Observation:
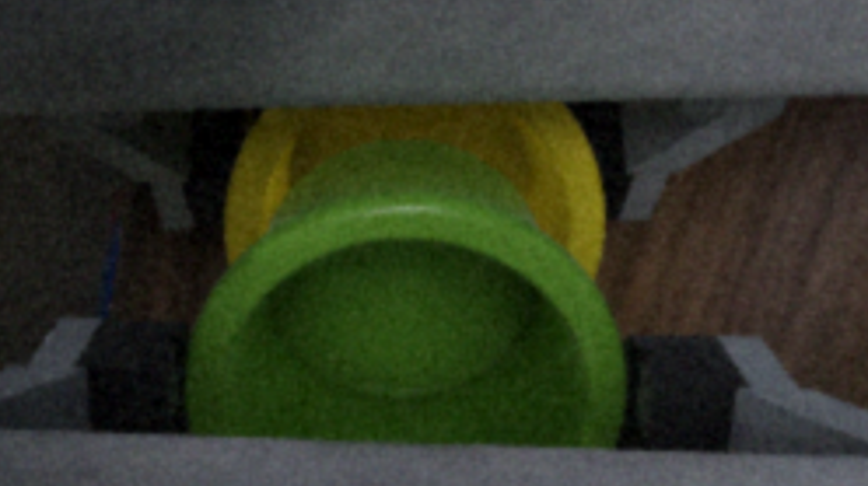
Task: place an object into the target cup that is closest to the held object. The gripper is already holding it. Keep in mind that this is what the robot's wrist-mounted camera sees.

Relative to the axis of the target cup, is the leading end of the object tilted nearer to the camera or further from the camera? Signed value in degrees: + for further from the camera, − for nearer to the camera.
-6
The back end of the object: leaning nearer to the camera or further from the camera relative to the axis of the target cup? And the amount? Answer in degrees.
further, 6°
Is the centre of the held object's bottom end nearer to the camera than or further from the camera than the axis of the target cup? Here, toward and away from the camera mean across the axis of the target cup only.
further
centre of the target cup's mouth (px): [413, 236]
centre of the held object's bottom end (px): [401, 273]
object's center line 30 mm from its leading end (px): [402, 378]
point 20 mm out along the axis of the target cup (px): [417, 281]
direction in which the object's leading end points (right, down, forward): [0.06, -0.50, 0.86]
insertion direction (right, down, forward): [0.05, -0.40, 0.91]
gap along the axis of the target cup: 6.4 mm
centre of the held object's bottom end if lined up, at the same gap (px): [414, 250]
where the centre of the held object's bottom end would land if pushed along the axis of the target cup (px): [401, 259]
